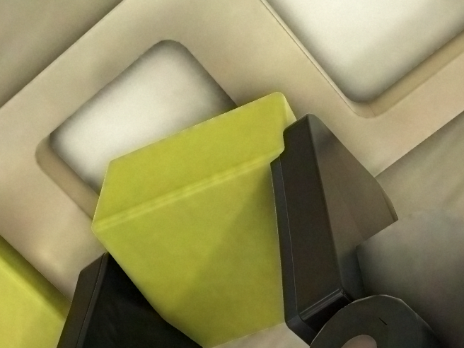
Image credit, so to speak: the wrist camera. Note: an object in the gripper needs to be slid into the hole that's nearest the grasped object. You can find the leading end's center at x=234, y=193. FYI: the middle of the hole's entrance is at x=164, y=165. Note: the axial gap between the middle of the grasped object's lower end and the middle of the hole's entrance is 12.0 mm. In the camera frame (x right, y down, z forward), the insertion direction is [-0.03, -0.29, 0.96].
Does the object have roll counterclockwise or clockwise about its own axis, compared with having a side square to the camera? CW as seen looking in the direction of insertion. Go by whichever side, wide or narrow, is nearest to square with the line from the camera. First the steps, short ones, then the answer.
Across its leading end, its midline runs from x=153, y=224 to x=318, y=160
Square to the camera, that would run from x=141, y=193 to x=325, y=192
So it's rolled about 26° counterclockwise
Final answer: counterclockwise

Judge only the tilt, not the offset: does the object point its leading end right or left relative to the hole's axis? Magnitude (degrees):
3° left

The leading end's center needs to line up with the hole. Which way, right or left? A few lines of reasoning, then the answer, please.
Leading end at x=234, y=193, hole at x=164, y=165
Gap along the axis ≈ 12.0 mm
Pushed straight in, it lands at x=235, y=165
Its miss has a component of 70.3 px right
Scale that way ≈ 5.46 px/mm
Offset = 70.3 / 5.46 = 12.9 mm
Final answer: left

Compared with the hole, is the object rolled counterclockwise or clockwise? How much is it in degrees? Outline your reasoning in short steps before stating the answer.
Across its leading end, its midline runs from x=153, y=224 to x=318, y=160
Matched to the hole, that would run from x=166, y=238 to x=307, y=143
So it's rolled about 14° clockwise
Final answer: 14° clockwise

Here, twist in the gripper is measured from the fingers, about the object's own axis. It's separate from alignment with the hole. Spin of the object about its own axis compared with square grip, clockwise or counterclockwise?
clockwise

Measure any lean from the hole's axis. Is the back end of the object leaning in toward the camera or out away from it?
away
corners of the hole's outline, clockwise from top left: x=24, y=153, x=170, y=29, x=300, y=177, x=158, y=286
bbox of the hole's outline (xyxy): [24, 29, 300, 286]
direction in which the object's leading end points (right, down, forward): [-0.04, -0.51, 0.86]
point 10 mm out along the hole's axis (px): x=157, y=188
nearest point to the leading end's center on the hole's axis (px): x=155, y=193
